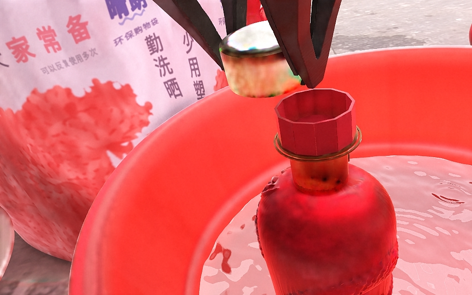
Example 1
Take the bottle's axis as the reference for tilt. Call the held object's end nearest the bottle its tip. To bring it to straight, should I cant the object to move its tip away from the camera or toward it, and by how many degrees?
Tip toward the camera, 4°
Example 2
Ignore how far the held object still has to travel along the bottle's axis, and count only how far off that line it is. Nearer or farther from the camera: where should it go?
nearer
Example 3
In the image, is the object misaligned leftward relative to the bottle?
Yes
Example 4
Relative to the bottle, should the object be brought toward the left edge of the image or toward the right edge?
It should be brought toward the right edge.
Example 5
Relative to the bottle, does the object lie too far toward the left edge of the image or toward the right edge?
It lies too far toward the left edge.
